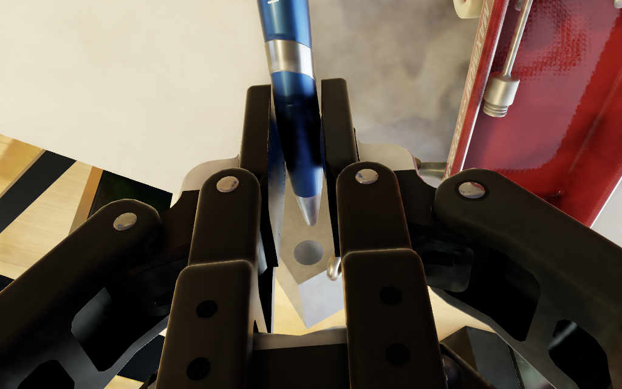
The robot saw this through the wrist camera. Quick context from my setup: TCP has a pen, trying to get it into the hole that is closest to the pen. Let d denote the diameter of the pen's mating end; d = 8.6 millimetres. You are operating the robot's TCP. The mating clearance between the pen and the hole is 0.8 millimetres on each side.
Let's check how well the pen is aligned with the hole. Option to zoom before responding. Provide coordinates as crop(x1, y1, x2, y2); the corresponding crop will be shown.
crop(220, 140, 400, 320)
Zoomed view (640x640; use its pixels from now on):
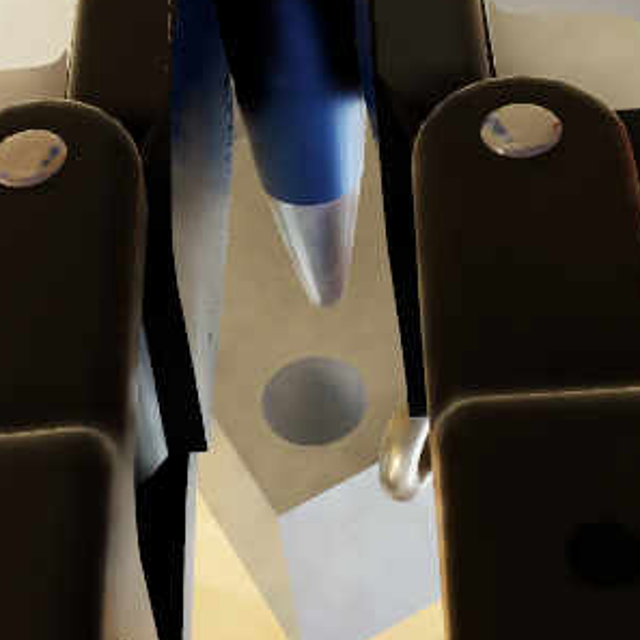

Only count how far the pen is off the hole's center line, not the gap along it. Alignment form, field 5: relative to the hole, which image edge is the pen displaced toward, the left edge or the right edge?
Right edge

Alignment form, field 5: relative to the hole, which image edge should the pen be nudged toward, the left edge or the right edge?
Left edge

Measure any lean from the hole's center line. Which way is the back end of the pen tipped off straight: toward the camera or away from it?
The back end is tipped away from the camera.

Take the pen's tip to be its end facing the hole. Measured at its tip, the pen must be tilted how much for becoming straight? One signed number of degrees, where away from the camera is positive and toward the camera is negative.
+5.6°
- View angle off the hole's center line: 34.4 degrees
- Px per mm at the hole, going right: 10.4
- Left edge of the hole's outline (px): [261, 408]
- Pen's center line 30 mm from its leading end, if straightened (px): [292, 49]
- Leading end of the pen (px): [327, 297]

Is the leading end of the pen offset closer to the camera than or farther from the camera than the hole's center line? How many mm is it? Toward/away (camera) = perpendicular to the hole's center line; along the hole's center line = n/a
Closer, 4 mm
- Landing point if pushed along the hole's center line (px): [345, 427]
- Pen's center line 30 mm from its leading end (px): [291, 22]
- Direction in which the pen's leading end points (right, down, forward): [0.09, 0.72, 0.69]
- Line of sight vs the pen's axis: 43.2 degrees
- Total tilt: 5.7 degrees
